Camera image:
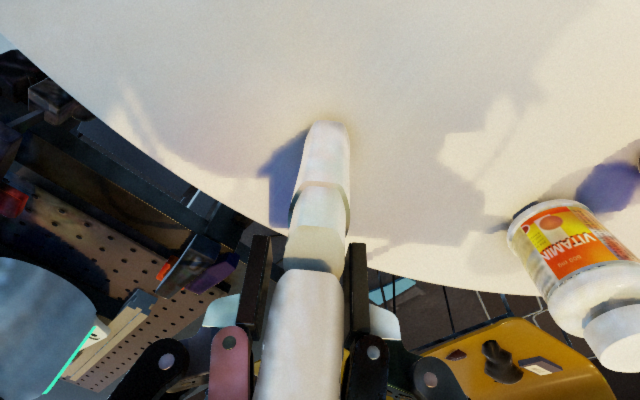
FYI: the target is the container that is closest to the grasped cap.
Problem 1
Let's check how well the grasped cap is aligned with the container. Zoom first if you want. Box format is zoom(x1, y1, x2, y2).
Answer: zoom(170, 110, 460, 400)
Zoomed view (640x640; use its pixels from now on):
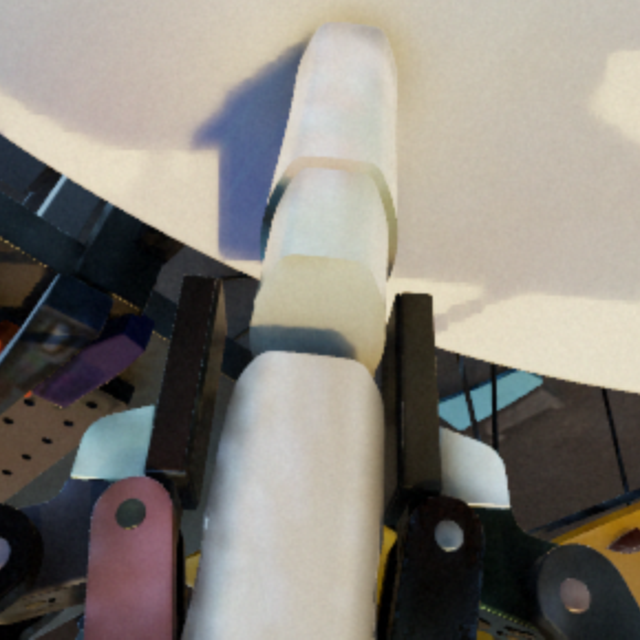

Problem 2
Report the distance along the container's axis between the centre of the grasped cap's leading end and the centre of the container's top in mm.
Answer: 5.4 mm

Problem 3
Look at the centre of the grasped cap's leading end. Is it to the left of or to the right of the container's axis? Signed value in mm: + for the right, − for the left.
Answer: -0.6

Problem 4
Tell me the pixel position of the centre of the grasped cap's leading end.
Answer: (305, 419)

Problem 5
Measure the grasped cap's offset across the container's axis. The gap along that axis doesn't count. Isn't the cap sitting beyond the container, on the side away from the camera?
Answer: Yes

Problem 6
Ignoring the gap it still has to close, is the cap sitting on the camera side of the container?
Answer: No

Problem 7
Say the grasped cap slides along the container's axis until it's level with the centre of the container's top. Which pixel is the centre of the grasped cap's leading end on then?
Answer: (308, 395)

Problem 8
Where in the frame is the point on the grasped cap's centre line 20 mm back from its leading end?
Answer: (292, 531)

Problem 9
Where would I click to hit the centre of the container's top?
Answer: (317, 340)

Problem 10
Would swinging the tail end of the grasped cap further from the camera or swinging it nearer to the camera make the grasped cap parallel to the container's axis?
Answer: nearer

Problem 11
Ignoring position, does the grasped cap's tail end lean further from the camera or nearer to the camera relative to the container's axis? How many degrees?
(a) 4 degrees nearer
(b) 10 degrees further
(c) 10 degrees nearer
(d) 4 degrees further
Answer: b
